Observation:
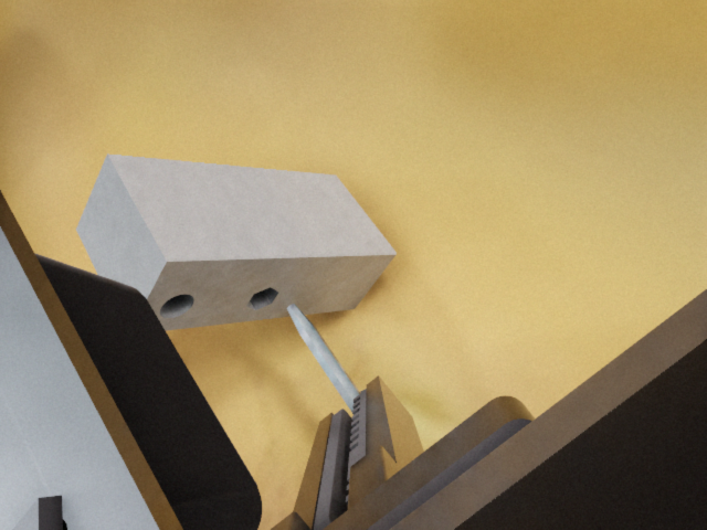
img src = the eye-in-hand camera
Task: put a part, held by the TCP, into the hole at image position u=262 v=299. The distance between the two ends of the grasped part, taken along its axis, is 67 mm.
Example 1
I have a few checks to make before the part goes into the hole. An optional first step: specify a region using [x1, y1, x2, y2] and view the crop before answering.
[220, 260, 380, 420]
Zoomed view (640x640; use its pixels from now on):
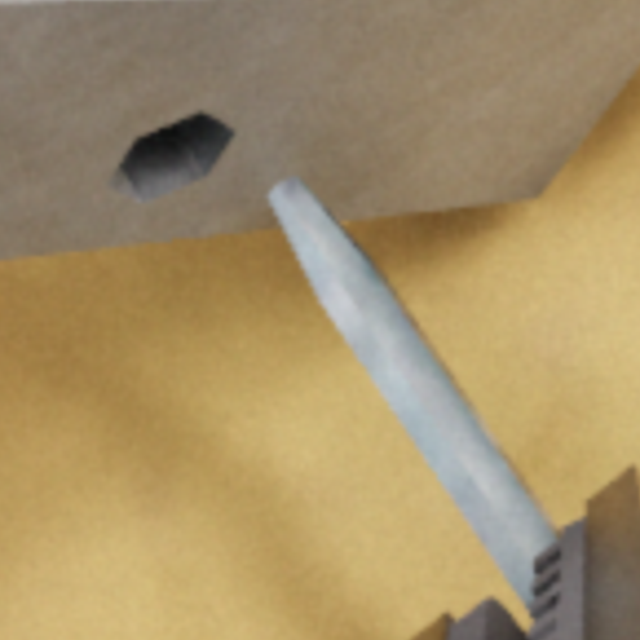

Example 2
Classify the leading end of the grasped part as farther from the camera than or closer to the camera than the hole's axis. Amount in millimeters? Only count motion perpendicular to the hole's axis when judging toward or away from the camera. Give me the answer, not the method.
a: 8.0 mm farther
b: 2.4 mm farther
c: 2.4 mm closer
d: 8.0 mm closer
a

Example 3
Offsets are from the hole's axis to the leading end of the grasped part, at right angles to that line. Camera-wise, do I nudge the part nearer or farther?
nearer

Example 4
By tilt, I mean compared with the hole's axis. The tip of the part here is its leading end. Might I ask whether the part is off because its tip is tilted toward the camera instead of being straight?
Yes

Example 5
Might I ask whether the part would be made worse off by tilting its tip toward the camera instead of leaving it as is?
Yes

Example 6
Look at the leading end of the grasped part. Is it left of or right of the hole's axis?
Right

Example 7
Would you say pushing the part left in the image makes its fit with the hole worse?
No

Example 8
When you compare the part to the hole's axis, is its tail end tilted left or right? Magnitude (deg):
1° right

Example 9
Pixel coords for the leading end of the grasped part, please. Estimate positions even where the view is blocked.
(284, 187)

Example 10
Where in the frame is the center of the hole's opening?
(172, 158)

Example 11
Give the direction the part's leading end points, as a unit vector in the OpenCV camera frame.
[-0.55, -0.74, 0.39]

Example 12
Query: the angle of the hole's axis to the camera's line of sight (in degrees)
61

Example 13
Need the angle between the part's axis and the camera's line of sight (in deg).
67

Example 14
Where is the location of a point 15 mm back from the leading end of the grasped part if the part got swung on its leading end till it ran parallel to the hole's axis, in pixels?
(405, 374)

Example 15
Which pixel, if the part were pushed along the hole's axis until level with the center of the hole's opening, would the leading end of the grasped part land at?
(272, 169)

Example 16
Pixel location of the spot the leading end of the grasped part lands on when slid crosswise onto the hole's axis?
(184, 177)
